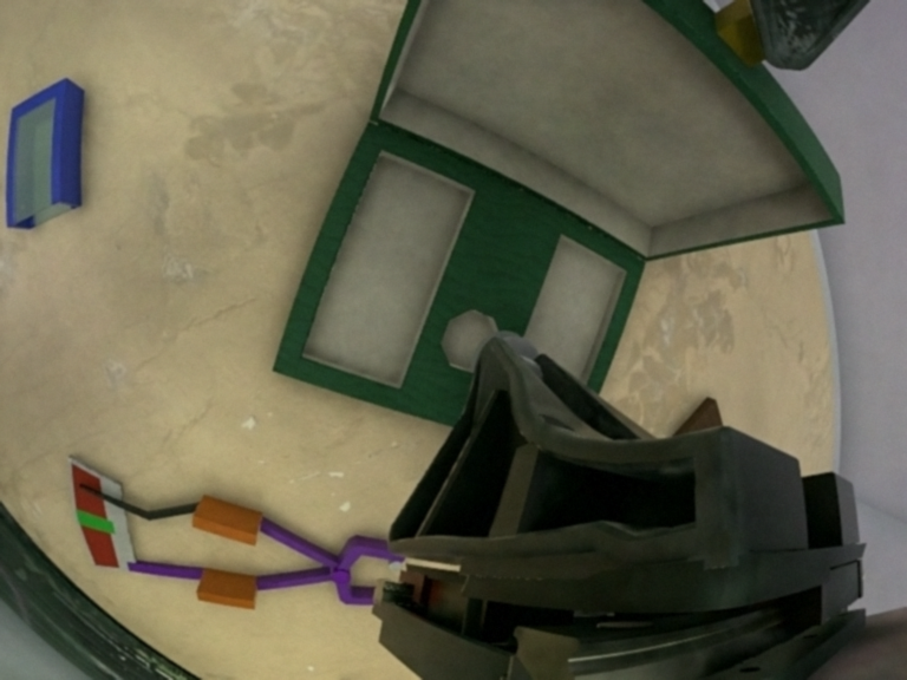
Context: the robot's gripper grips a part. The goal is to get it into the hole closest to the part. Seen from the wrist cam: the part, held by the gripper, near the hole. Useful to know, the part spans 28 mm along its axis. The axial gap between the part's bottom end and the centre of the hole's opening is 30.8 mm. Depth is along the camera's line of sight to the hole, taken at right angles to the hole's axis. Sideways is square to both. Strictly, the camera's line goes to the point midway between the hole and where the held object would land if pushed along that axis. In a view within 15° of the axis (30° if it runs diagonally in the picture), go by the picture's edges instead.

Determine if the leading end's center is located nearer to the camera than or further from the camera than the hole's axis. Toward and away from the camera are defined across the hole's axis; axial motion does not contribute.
Further
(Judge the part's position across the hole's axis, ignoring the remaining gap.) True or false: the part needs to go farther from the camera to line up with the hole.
False
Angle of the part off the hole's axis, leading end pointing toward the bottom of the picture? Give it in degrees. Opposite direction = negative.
-5
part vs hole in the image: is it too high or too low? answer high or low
low
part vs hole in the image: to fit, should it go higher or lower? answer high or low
high
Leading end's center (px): (501, 360)
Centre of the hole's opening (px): (472, 342)
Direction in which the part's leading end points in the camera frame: [-0.20, -0.22, 0.96]
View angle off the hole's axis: 21°
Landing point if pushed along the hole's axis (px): (477, 347)
